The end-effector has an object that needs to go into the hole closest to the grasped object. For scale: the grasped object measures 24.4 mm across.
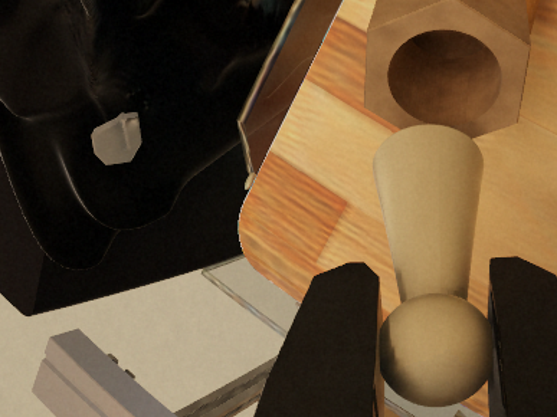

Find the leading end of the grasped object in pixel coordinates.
x=428, y=166
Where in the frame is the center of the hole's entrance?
x=444, y=79
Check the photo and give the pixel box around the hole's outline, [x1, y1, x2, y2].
[387, 29, 501, 125]
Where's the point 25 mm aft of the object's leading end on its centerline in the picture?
x=431, y=249
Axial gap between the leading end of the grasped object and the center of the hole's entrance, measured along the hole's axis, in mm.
19.2 mm
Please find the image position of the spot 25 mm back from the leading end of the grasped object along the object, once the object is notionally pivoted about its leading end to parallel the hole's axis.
x=418, y=247
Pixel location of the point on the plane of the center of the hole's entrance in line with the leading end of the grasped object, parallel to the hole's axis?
x=434, y=116
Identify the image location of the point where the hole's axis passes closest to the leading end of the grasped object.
x=439, y=127
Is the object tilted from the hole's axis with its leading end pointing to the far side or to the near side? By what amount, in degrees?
1 deg to the near side
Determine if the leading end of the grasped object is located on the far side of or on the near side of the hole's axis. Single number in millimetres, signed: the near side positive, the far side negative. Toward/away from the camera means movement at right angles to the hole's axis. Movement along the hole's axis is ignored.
-10.9
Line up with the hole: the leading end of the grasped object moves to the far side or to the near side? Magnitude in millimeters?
10.9 mm to the near side
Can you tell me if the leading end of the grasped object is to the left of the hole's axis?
yes
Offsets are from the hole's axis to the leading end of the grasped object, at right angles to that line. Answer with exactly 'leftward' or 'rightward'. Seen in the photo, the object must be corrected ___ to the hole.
rightward
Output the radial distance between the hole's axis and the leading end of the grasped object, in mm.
11.0
